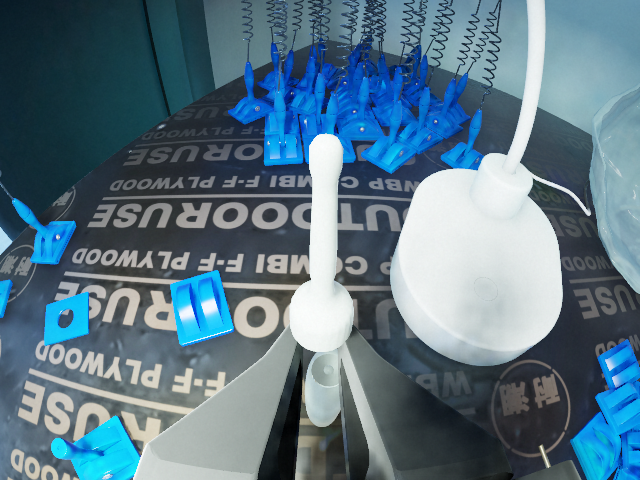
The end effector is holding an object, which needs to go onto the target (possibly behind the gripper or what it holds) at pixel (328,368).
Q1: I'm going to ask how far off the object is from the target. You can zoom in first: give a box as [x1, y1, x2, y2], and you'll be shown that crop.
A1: [290, 290, 420, 420]
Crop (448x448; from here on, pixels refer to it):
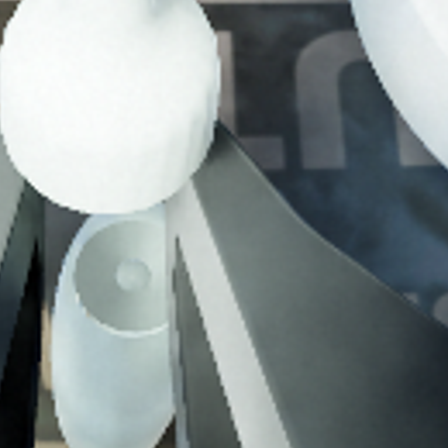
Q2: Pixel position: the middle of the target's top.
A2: (134, 271)
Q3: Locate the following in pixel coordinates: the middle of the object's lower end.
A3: (107, 116)
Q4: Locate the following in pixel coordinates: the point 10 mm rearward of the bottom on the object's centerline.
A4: (109, 60)
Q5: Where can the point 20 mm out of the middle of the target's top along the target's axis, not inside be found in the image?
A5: (144, 213)
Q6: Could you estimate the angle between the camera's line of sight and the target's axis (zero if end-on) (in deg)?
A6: 16.5°
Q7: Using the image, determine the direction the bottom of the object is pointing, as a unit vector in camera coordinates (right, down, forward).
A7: [-0.01, 0.65, 0.76]
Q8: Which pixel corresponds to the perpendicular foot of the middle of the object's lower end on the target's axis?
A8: (155, 154)
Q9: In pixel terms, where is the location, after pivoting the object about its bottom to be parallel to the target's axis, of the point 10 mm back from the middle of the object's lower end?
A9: (111, 63)
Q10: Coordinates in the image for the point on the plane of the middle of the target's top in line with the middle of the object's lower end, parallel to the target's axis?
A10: (98, 242)
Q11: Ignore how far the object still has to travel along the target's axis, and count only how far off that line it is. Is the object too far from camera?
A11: Yes
